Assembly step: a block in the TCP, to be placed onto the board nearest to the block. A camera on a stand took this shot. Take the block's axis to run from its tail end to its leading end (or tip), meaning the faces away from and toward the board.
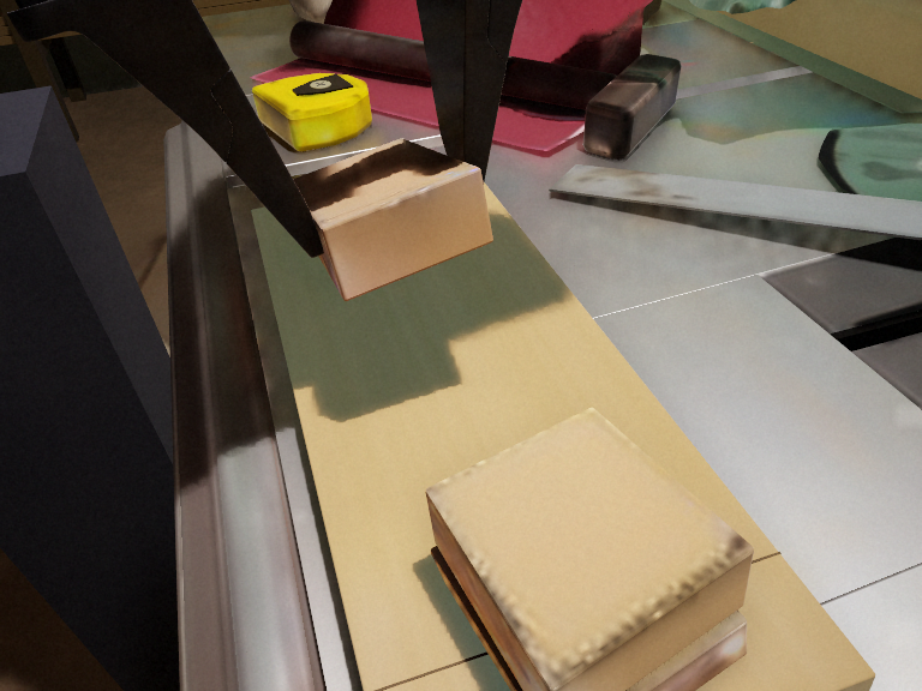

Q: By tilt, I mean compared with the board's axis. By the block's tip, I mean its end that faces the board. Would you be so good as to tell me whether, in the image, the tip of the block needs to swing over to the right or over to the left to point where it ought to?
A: It needs to swing 13.0° over to the left.

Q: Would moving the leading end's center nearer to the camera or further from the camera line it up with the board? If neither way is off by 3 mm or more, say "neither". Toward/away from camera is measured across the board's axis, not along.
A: Nearer

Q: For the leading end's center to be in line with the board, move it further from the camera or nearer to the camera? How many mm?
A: Nearer, 21 mm

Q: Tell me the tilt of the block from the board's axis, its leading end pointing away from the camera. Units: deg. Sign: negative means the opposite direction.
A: -15.8

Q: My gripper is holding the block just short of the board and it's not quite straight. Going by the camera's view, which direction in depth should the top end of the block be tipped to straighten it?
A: Toward the camera

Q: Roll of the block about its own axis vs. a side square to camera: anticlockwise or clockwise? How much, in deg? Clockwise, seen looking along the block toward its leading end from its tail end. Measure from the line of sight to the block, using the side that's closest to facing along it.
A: Anticlockwise, 7.7°

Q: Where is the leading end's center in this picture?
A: [386, 234]

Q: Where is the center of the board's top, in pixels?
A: [453, 357]

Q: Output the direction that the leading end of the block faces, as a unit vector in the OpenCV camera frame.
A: [0.30, 0.86, 0.42]

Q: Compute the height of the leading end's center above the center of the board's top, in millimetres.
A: 34 mm

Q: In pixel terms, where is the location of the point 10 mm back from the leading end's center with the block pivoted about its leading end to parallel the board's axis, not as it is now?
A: [382, 205]

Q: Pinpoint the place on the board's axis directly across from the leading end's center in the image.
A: [446, 268]

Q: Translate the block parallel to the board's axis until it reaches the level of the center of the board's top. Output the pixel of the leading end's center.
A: [398, 321]
